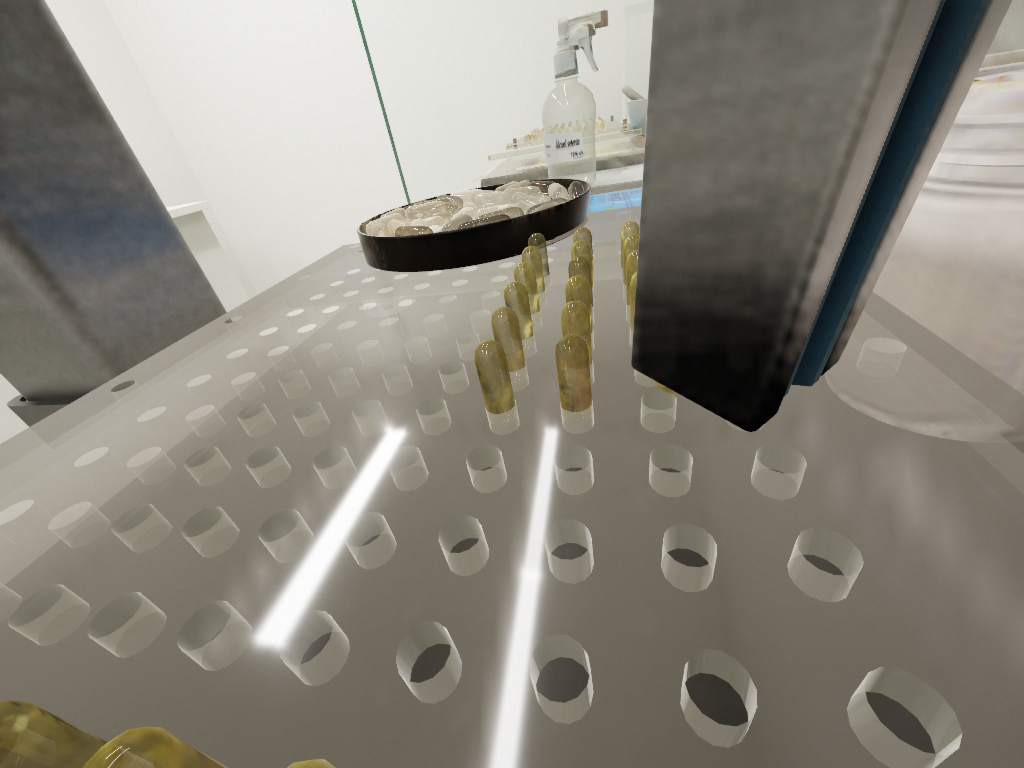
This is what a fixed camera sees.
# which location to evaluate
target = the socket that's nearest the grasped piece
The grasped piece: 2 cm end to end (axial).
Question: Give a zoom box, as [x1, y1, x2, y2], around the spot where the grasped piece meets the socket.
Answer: [610, 340, 710, 440]
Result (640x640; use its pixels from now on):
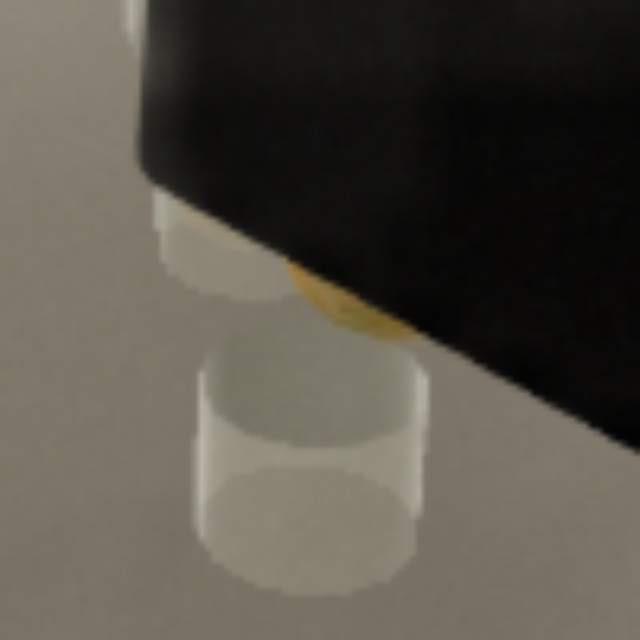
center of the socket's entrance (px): [312, 382]
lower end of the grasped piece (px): [354, 299]
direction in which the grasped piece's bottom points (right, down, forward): [-0.09, 0.61, 0.79]
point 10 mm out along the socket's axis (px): [325, 87]
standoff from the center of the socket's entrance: 4 mm
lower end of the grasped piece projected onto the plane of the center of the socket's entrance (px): [348, 412]

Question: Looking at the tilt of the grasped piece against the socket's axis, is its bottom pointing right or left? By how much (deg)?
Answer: 19 degrees left

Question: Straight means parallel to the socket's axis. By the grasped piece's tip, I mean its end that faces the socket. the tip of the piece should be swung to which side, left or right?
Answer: right

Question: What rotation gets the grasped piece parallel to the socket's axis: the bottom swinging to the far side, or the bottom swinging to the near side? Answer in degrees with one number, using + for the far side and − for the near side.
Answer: -14

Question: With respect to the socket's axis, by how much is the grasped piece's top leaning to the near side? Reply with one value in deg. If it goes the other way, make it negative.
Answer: 14

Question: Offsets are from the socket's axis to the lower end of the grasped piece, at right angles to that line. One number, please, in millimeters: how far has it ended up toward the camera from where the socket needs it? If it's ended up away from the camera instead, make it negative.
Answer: +1 mm
